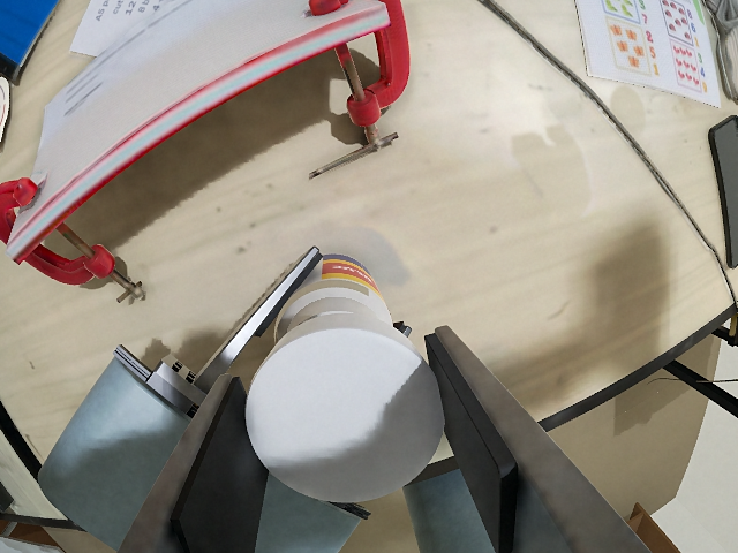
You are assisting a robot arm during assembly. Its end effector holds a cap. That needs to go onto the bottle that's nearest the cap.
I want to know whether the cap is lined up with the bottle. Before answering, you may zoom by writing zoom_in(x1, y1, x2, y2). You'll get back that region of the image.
zoom_in(190, 170, 490, 470)
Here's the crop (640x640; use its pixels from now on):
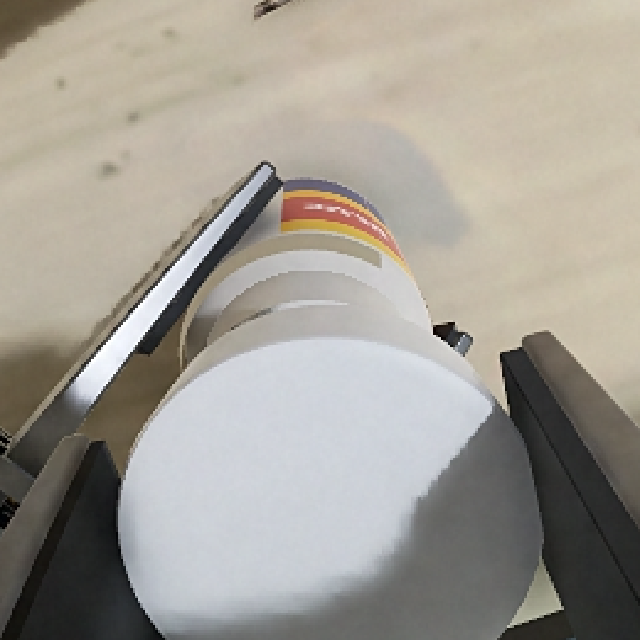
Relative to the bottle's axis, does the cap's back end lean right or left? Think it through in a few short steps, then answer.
Leading end at (330, 484)
10 mm back along its center line: (330, 513)
If it were straight, that would be at (333, 524)
The difference has a component of 2.6 px left
At about 7.66 px/mm, that's 2.6 / 7.66 = 0.3 mm
Its back end leans asin(0.3 / 10) = 2° that way, so its leading end points right
Answer: left
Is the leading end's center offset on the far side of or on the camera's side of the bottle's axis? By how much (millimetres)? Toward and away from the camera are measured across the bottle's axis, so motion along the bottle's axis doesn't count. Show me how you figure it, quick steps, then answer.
Leading end at (330, 484), bottle at (313, 414)
Gap along the axis ≈ 38.0 mm
Pushed straight on, it lands at (321, 373)
Its miss has a component of 40.9 px towards the camera
Scale that way ≈ 4.72 px/mm
Offset = 40.9 / 4.72 = 8.7 mm
Answer: camera's side, 8.7 mm
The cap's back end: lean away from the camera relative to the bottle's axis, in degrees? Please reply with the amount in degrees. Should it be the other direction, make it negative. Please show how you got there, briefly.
Leading end at (330, 484)
10 mm back along its center line: (330, 513)
If it were straight, that would be at (333, 524)
The difference has a component of 10.7 px towards the camera
At about 6.09 px/mm, that's 10.7 / 6.09 = 1.8 mm
Its back end leans asin(1.8 / 10) = 10° that way, so its leading end points away from the camera
Answer: -10
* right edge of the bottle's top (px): (435, 407)
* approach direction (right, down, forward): [-0.10, -0.24, 0.96]
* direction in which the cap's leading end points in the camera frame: [-0.06, -0.07, 1.00]
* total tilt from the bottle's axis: 10 degrees
